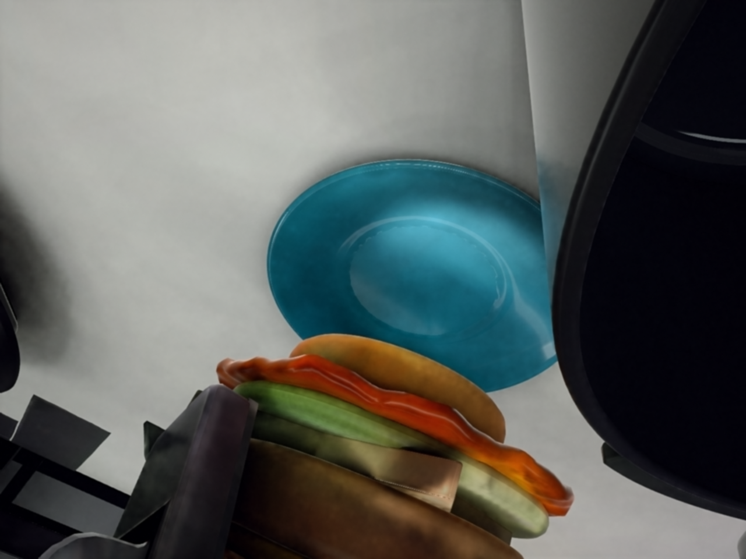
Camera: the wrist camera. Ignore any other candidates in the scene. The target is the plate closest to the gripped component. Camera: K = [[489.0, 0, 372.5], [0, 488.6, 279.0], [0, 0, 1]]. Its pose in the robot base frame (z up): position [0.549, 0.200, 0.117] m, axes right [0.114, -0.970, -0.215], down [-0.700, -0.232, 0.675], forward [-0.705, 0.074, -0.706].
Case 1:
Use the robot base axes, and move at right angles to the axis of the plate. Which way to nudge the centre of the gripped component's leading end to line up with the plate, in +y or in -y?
-y
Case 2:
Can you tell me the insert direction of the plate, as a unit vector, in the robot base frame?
[0.00, 0.00, -1.00]
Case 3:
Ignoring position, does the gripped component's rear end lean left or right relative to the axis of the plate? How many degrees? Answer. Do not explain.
left, 7 deg
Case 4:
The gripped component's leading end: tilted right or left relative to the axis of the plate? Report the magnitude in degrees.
right, 7 deg
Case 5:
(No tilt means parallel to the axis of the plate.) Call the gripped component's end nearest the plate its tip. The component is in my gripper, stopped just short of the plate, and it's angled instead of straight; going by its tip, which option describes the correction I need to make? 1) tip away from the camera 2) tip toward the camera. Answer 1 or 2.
1
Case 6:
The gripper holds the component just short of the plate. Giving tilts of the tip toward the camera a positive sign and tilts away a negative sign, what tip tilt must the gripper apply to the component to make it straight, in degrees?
-15°
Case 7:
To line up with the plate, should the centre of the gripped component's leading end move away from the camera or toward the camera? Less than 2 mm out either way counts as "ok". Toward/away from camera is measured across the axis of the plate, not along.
away
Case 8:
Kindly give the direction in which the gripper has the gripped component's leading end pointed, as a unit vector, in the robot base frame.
[0.27, -0.11, -0.96]
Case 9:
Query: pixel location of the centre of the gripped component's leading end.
(398, 384)
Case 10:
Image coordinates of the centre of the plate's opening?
(418, 305)
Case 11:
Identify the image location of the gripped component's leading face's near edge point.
(402, 342)
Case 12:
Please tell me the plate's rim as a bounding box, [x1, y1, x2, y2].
[277, 175, 577, 392]
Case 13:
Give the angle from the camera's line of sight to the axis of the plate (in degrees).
47 deg
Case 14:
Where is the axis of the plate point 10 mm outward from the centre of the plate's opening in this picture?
(413, 329)
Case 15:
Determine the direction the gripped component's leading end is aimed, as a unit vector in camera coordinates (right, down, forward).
[0.35, -0.81, 0.48]
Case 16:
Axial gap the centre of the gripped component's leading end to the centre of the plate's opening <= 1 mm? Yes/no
no
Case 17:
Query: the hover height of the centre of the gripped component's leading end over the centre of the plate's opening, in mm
39 mm
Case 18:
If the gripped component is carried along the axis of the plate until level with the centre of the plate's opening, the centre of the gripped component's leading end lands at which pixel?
(422, 274)
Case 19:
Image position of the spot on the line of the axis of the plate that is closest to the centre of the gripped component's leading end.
(395, 414)
